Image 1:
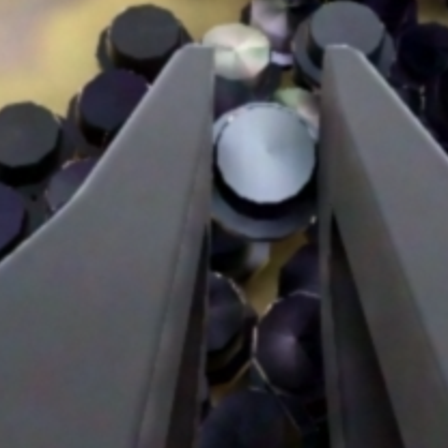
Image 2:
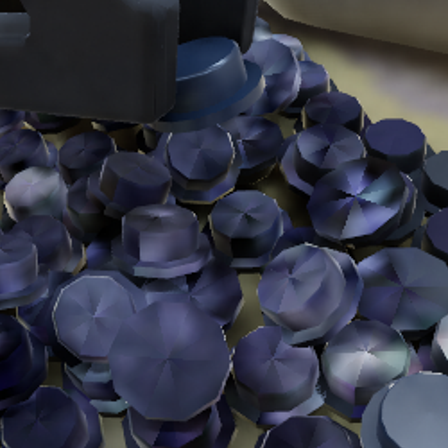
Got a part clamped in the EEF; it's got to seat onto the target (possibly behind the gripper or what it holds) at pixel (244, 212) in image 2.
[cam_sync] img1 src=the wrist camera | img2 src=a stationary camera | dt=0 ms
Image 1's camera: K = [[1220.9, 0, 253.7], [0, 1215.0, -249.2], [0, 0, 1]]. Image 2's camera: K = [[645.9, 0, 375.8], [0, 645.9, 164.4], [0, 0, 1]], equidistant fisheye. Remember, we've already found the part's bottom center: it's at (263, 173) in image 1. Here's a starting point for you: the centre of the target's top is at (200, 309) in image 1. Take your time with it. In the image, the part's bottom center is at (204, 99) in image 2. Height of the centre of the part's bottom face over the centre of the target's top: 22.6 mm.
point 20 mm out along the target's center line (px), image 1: (204, 204)
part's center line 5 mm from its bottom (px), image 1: (266, 153)
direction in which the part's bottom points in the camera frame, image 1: [-0.03, 0.63, 0.77]
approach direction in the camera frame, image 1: [-0.05, 0.79, 0.61]
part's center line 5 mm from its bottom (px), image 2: (191, 56)
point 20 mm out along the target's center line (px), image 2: (226, 87)
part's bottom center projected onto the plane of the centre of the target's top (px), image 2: (230, 245)
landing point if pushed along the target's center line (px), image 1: (252, 293)
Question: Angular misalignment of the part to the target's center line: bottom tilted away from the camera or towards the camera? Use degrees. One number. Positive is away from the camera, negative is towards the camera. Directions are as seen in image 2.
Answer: -9
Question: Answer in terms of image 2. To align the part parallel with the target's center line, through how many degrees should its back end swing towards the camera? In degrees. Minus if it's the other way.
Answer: +9
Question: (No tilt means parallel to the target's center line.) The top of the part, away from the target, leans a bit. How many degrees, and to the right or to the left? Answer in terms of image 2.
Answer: 9° to the left
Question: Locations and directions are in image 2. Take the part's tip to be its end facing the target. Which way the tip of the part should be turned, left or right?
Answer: It should be turned to the left.
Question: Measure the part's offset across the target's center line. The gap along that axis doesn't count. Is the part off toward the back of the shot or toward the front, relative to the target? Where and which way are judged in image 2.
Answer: Toward the front
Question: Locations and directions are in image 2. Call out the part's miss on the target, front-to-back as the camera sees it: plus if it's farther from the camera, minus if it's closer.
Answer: -5 mm
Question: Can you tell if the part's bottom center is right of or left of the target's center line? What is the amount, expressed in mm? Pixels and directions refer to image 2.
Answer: left, 2 mm
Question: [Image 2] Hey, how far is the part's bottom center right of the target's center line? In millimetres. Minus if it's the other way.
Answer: -2
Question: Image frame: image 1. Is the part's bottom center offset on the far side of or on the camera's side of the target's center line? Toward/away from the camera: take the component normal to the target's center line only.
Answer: far side
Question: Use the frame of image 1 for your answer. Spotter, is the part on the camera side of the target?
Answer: No
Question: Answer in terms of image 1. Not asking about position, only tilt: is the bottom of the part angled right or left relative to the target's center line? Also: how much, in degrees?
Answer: 0 degrees
